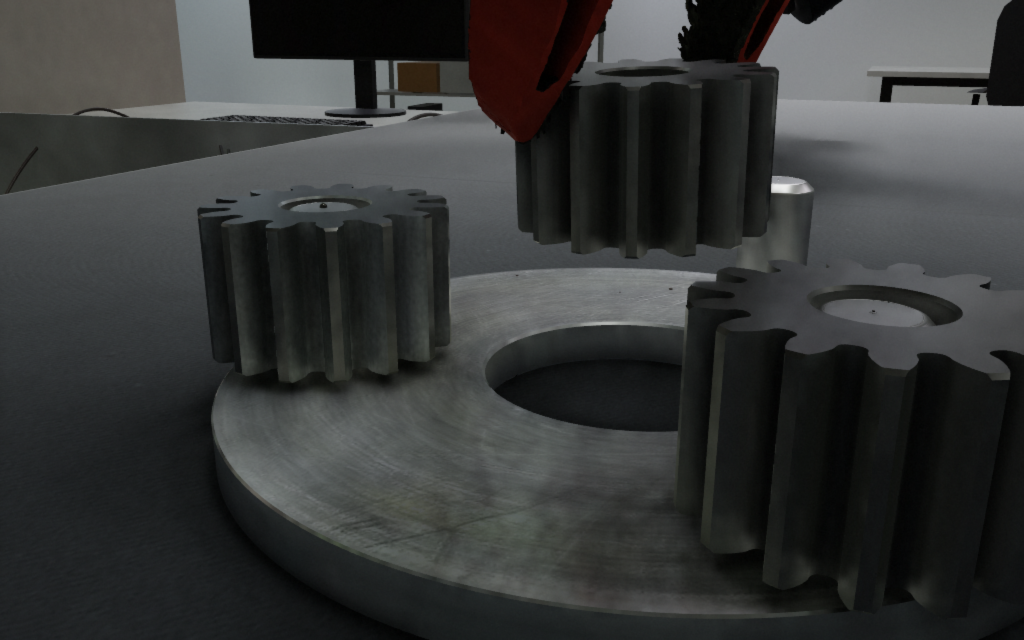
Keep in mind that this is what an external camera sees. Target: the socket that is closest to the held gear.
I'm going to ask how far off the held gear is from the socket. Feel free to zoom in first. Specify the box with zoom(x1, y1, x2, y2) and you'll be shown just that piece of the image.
zoom(350, 0, 860, 510)
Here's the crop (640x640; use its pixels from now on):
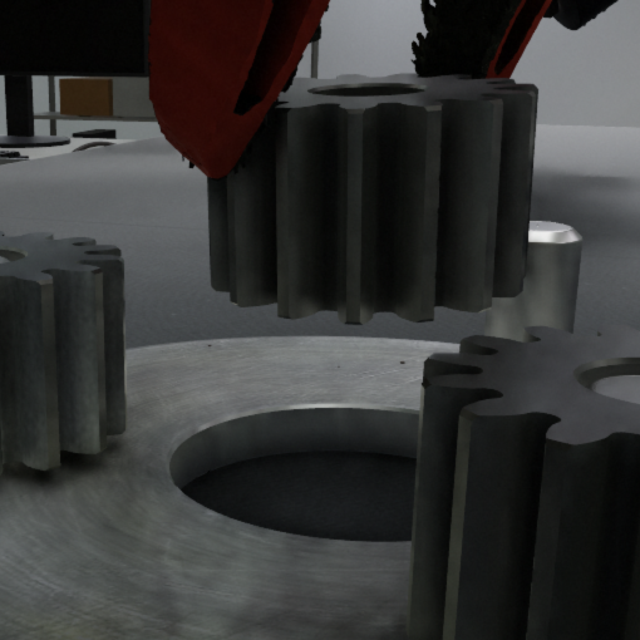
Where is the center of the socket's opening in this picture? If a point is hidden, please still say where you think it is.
[355, 461]
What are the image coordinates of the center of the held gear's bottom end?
[365, 279]
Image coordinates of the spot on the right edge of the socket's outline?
[547, 471]
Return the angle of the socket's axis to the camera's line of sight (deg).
69.4
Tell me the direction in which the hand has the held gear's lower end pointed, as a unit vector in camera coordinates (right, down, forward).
[0.04, 0.93, 0.36]
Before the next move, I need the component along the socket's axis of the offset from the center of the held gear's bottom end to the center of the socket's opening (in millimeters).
23.4
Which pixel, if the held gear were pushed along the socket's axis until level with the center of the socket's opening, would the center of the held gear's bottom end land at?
[358, 440]
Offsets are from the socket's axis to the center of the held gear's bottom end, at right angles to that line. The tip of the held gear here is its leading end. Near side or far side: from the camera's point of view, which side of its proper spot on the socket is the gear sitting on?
Far side
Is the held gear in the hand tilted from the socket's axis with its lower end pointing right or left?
Right
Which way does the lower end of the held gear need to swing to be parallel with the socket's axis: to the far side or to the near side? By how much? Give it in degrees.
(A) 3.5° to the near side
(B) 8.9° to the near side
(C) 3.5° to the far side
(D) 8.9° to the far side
A
